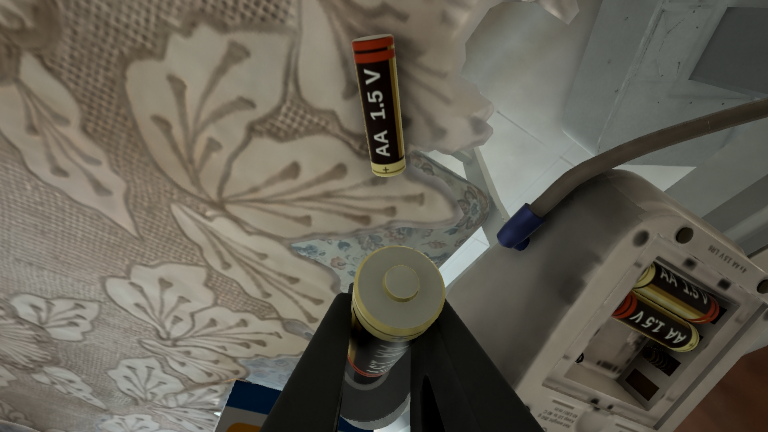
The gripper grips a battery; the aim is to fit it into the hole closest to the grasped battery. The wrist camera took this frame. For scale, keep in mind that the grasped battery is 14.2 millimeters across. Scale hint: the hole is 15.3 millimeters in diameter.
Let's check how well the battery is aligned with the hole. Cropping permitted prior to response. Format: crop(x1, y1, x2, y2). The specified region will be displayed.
crop(270, 190, 500, 420)
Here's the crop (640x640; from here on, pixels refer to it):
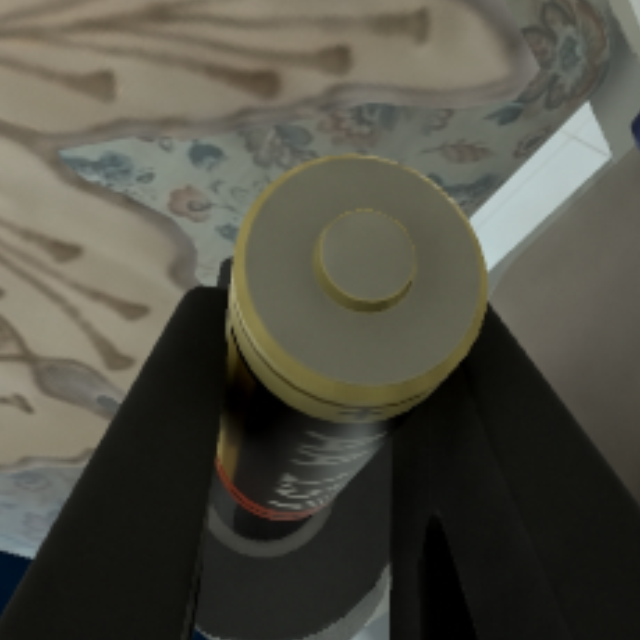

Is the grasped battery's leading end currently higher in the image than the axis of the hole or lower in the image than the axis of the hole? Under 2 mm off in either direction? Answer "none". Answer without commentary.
lower

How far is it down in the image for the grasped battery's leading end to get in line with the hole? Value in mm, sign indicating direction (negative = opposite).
-4

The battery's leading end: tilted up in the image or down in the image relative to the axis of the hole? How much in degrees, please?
up, 4°

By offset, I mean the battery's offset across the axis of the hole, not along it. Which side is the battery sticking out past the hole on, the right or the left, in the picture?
right

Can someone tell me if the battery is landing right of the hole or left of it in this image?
It's landing right of it.

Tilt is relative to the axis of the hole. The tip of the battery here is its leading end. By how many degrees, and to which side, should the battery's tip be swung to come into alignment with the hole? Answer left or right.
9 degrees, right

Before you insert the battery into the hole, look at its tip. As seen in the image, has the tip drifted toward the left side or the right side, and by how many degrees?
The left side, 9 degrees
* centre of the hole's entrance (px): [266, 475]
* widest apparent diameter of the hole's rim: 127 px
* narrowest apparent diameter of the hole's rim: 115 px
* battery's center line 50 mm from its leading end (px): [368, 254]
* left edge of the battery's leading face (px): [213, 441]
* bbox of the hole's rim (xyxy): [208, 415, 324, 541]
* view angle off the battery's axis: 12°
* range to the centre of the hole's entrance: 12.4 cm
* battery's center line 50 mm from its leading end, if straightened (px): [230, 190]
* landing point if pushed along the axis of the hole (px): [296, 506]
